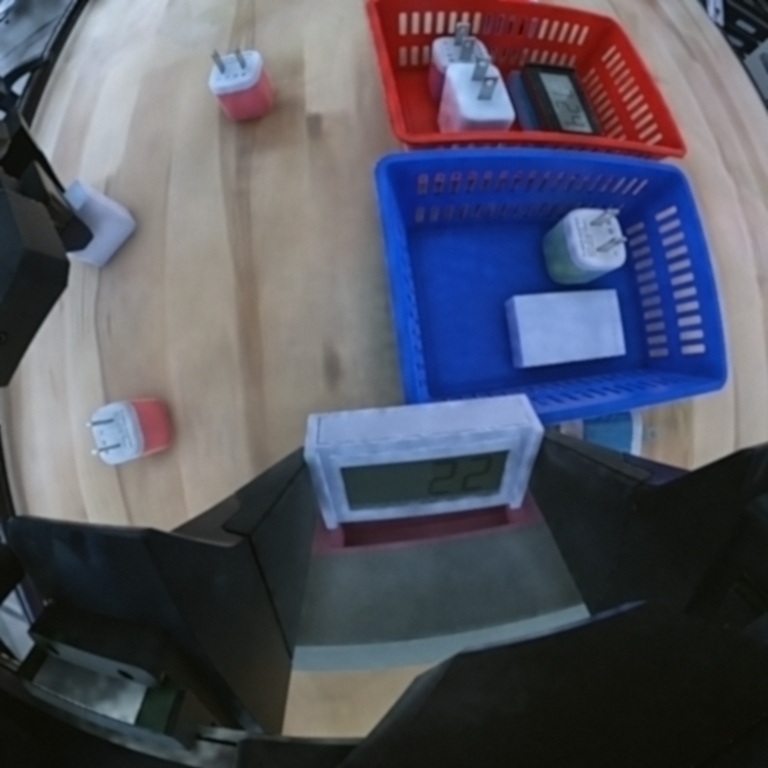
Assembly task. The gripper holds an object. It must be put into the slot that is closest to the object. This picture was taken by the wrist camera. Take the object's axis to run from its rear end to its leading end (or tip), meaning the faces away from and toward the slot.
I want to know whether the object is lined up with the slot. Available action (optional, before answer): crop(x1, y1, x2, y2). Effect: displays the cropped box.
crop(240, 270, 560, 590)
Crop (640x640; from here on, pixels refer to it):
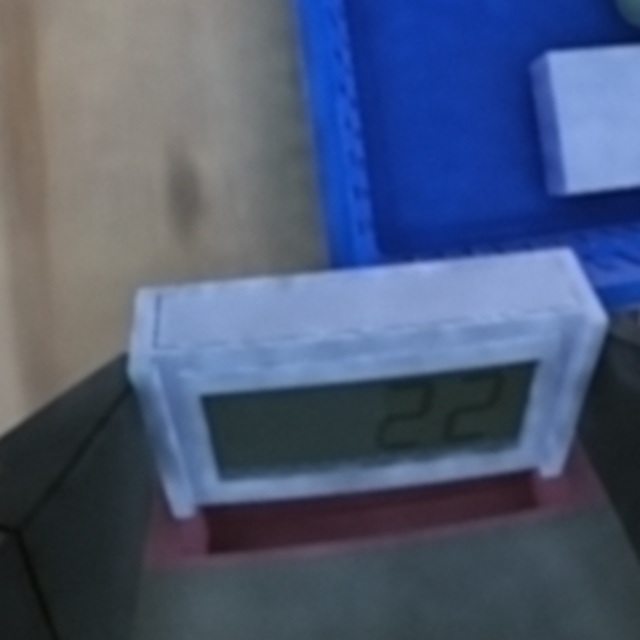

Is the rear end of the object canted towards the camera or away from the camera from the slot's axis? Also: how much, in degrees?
Towards, 5.0°

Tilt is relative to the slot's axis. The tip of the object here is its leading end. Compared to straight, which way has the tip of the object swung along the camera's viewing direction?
Away from the camera

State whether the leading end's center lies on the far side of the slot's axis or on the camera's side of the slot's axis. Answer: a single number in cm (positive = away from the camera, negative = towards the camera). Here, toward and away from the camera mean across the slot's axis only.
-0.29

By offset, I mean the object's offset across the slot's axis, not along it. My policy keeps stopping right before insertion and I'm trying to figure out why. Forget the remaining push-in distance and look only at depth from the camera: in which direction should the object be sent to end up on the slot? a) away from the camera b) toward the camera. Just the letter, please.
a
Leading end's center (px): (366, 463)
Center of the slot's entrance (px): (372, 487)
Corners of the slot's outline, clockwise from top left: (185, 464), (540, 414), (575, 500), (180, 557)
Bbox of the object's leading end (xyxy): [175, 403, 560, 519]
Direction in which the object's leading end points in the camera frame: [0.06, 0.79, 0.60]
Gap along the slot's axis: 0.98 cm
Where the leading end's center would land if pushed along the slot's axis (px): (369, 501)
